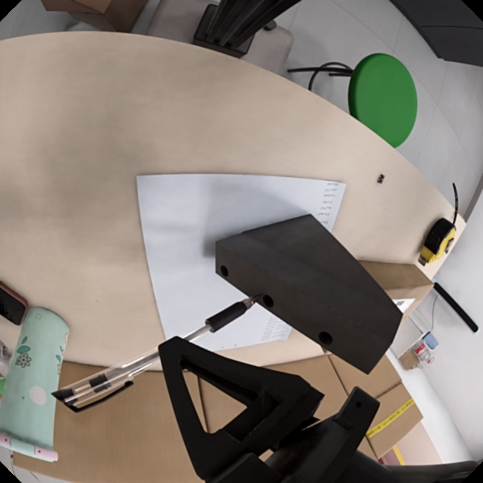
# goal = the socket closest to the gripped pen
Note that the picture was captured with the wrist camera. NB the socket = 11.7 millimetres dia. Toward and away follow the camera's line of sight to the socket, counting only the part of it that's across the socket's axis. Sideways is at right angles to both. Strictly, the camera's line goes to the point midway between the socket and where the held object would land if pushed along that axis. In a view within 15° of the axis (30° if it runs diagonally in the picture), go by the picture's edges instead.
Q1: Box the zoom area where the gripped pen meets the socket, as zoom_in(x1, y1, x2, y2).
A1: zoom_in(200, 240, 300, 340)
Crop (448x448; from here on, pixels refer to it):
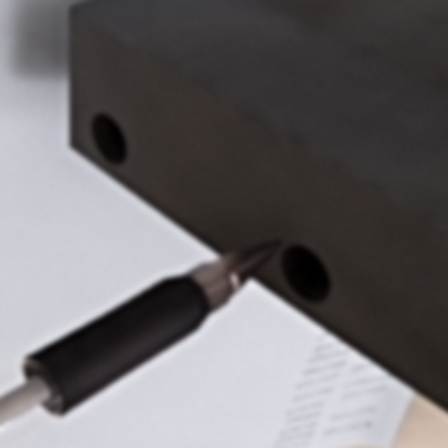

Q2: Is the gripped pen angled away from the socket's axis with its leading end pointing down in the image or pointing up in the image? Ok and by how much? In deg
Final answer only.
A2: 1 deg up

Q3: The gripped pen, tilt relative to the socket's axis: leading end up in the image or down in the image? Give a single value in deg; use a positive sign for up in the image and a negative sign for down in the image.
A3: +1
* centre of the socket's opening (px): x=305, y=274
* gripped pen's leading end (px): x=280, y=241
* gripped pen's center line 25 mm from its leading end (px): x=179, y=305
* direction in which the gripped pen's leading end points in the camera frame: [0.72, -0.28, 0.64]

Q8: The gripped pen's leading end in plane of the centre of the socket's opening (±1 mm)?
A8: yes
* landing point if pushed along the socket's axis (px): x=282, y=240
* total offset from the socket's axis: 7 mm
